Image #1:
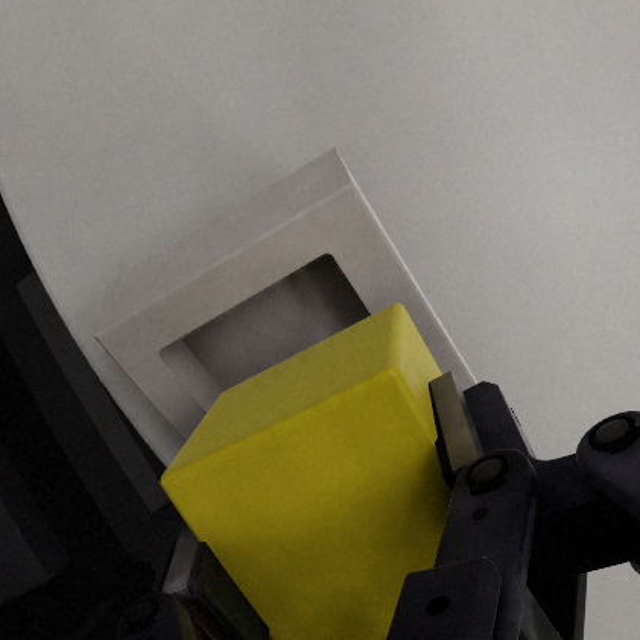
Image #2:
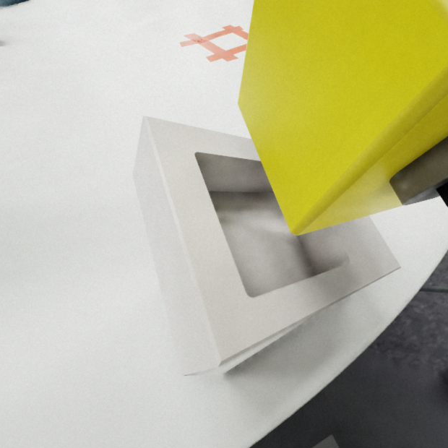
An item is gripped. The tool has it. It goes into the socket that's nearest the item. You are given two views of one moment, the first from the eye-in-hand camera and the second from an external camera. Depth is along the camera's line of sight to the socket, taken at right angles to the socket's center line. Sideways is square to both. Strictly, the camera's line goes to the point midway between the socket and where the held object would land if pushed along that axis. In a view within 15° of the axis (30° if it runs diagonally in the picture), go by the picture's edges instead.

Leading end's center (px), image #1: [359, 436]
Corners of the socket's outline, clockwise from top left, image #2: [193, 151], [298, 166], [351, 262], [248, 299]

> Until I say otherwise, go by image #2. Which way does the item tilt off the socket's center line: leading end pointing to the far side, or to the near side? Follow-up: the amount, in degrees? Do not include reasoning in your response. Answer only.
Far side, 20 degrees
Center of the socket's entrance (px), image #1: [294, 375]
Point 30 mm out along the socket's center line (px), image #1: [308, 448]

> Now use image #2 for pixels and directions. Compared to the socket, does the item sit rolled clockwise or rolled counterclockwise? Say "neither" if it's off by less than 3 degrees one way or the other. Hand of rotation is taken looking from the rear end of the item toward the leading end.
neither

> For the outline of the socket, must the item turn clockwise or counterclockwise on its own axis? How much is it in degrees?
Counterclockwise, 1 degree
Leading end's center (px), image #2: [327, 155]
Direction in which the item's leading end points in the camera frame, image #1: [0.00, -0.06, 1.00]

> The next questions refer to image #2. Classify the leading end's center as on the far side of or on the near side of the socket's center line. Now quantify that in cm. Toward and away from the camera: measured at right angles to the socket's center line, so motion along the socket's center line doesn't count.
Far side, 1.36 cm

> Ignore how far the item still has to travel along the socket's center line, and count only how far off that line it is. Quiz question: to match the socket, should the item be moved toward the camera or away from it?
Toward it
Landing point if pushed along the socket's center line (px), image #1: [345, 386]
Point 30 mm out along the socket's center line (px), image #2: [341, 152]
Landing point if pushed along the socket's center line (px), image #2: [290, 193]
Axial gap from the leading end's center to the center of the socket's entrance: 2.14 cm
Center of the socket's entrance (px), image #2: [280, 212]
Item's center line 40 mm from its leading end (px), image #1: [347, 515]
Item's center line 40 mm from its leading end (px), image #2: [429, 14]

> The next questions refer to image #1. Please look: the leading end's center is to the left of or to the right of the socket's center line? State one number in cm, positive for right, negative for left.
1.20

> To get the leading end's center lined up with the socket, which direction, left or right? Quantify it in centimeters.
Left, 1.20 cm
